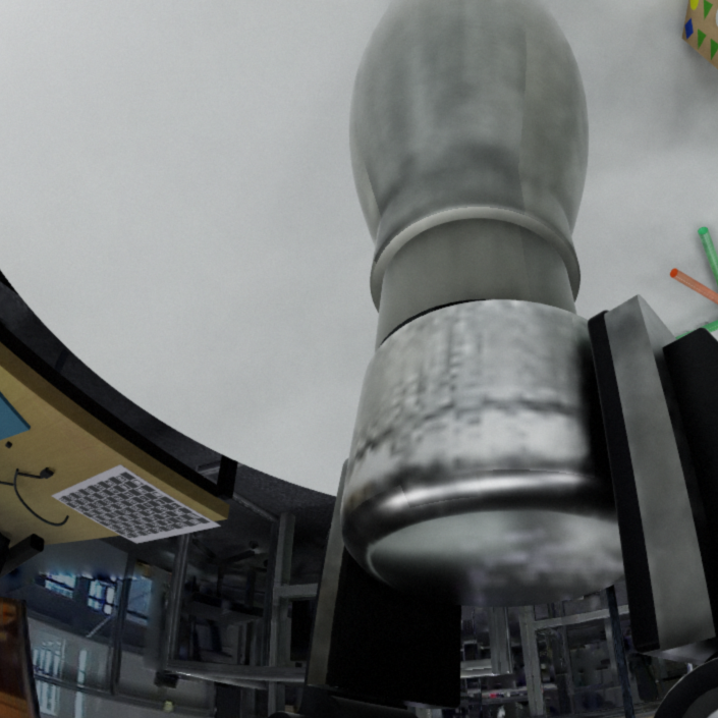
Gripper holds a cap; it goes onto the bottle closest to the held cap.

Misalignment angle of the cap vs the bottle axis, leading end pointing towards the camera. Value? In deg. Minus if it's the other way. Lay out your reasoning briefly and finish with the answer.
Leading end at x=499, y=397
20 mm back along its center line: x=502, y=522
If it were straight, that would be at x=511, y=526
The difference has a component of 4.4 px nearer to the camera
At about 2.88 px/mm, that's 4.4 / 2.88 = 1.5 mm
Its rear end leans asin(1.5 / 20) = 4° that way, so its leading end points further from the camera
=> -4
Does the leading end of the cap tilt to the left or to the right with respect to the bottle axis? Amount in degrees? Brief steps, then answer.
Leading end at x=499, y=397
20 mm back along its center line: x=502, y=522
If it were straight, that would be at x=511, y=526
The difference has a component of 8.5 px to the left
At about 8.06 px/mm, that's 8.5 / 8.06 = 1.1 mm
Its rear end leans asin(1.1 / 20) = 3° that way, so its leading end points to the right
=> right, 3°
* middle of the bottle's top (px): x=480, y=377
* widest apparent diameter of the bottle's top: 216 px
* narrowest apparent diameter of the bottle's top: 134 px
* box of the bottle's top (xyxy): [372, 298, 587, 433]
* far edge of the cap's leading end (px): x=503, y=468
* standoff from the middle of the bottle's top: 3.7 mm
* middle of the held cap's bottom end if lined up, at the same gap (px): x=481, y=397
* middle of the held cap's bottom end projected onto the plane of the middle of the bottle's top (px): x=497, y=377
